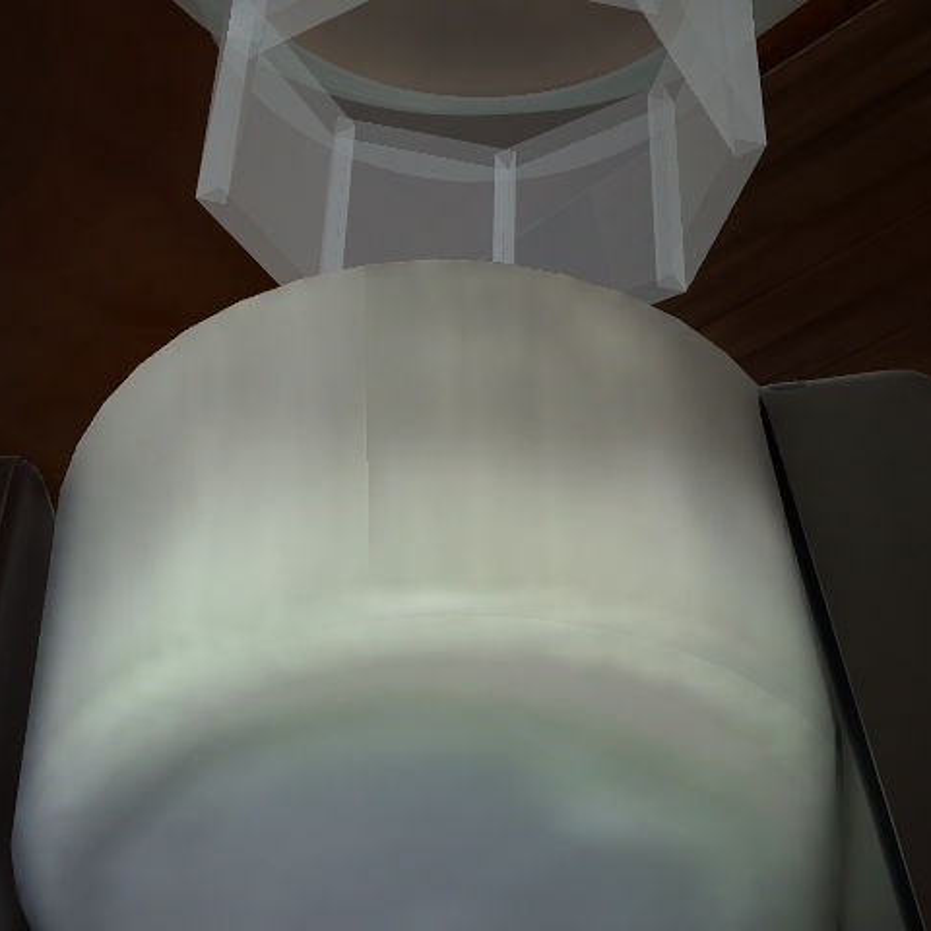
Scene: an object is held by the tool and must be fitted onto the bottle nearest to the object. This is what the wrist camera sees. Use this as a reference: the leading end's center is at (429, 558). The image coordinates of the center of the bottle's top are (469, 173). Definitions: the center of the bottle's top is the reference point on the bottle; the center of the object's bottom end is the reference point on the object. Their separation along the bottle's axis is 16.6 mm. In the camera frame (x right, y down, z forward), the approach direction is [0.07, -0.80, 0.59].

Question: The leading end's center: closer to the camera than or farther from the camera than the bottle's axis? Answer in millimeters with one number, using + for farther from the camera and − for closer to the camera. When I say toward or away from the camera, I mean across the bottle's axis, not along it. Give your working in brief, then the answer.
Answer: Leading end at (429, 558), bottle at (469, 173)
Gap along the axis ≈ 16.6 mm
Pushed straight on, it lands at (443, 256)
Its miss has a component of 83.1 px farther from the camera
Scale that way ≈ 15.87 px/mm
Offset = 83.1 / 15.87 = 5.2 mm
=> 5.2
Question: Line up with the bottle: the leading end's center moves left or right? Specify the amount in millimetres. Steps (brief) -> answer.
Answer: Leading end at (429, 558), bottle at (469, 173)
Gap along the axis ≈ 16.6 mm
Pushed straight on, it lands at (443, 256)
Its miss has a component of 22.9 px left
Scale that way ≈ 22.51 px/mm
Offset = 22.9 / 22.51 = 1.0 mm
=> Right, 1.0 mm
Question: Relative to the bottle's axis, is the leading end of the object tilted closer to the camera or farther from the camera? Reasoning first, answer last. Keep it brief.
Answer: If it were straight, the object would be seen about 57° from end-on
It's seen about 45° from end-on
Its back end leans 57 - 45 = 12° closer to the camera, so its leading end points farther from the camera
=> Farther
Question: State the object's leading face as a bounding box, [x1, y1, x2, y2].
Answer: [57, 254, 807, 788]
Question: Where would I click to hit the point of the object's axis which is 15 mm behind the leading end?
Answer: (444, 872)
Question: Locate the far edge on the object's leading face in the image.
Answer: (426, 789)
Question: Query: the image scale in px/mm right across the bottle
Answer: 23.2
